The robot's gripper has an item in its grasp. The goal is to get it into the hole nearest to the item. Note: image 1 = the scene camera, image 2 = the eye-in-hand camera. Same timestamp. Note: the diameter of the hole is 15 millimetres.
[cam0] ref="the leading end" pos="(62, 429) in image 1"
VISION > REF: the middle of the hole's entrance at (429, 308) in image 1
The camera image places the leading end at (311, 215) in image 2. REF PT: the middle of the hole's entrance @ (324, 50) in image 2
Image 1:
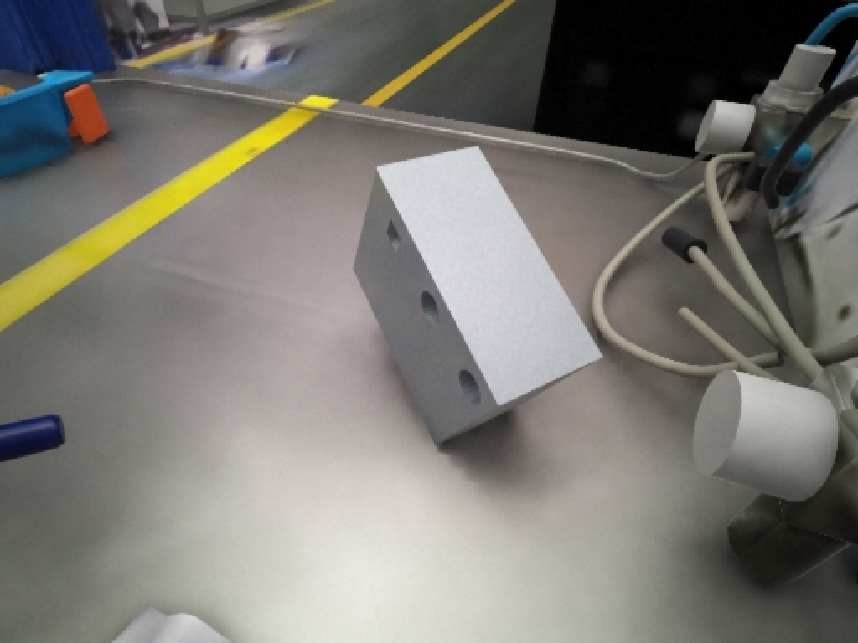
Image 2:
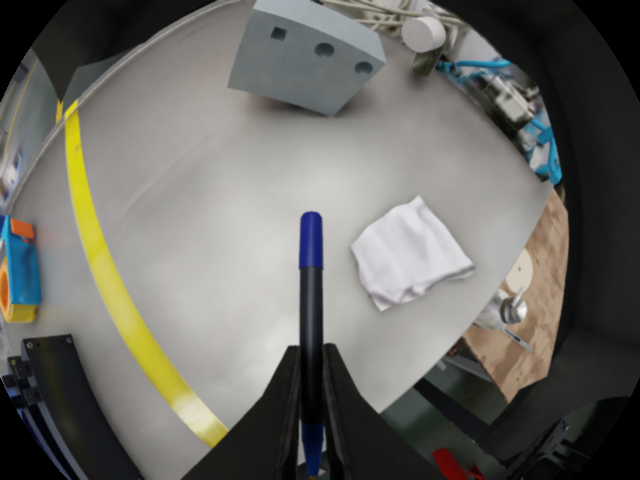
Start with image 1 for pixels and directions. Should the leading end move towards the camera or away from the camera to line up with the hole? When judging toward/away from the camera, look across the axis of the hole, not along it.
Towards
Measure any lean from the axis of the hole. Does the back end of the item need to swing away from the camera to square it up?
Yes
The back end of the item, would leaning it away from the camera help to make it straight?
Yes
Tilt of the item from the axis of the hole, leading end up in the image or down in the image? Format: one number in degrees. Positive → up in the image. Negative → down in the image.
-7
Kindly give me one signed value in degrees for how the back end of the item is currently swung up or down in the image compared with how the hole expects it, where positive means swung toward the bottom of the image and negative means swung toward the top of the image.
-7°
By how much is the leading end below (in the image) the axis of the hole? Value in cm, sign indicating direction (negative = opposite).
-0.2
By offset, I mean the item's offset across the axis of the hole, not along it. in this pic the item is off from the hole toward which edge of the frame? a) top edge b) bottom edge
a
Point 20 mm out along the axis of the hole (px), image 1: (386, 323)
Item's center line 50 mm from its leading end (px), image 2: (311, 317)
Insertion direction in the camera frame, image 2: [0.01, -0.98, 0.19]
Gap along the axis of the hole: 13.4 cm
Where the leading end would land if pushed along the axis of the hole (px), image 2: (315, 53)
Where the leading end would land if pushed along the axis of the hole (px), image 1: (421, 305)
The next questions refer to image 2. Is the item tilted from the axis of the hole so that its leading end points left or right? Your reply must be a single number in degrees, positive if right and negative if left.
-1
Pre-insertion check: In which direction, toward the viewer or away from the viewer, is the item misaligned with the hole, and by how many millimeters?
Away from the viewer, 3 mm
